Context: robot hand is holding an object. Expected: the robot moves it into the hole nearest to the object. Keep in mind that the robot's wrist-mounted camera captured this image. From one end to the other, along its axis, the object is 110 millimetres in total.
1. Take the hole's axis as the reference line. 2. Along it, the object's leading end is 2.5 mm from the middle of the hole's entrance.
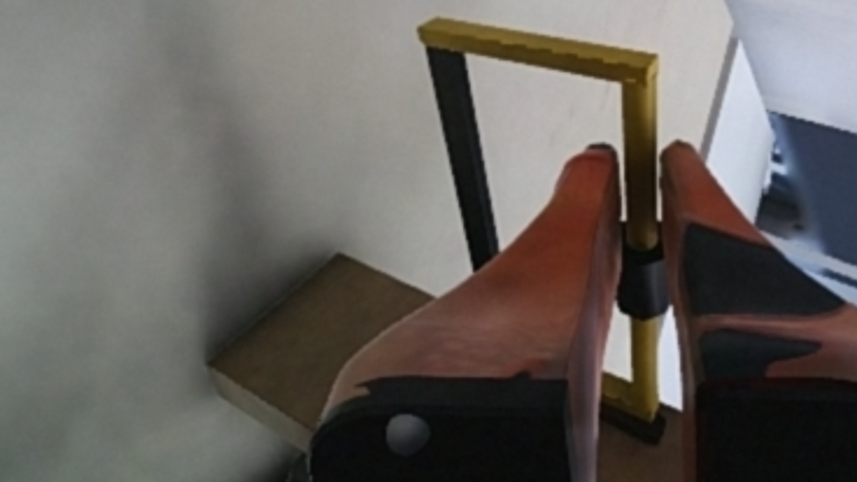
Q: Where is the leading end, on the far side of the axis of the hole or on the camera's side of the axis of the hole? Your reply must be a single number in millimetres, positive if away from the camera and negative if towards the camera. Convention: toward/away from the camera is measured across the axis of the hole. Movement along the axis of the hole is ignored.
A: 2.3
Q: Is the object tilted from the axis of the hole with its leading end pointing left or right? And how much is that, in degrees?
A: 5° right
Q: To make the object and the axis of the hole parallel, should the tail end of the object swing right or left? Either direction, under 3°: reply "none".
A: right
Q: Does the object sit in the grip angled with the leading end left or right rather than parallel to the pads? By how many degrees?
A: 0°
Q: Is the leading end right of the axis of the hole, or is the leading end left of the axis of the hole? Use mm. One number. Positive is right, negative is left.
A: -1.0
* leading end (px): (567, 374)
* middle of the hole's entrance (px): (570, 388)
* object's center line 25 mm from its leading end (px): (560, 317)
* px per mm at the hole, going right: 3.4
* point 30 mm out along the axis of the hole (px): (571, 316)
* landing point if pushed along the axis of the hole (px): (567, 380)
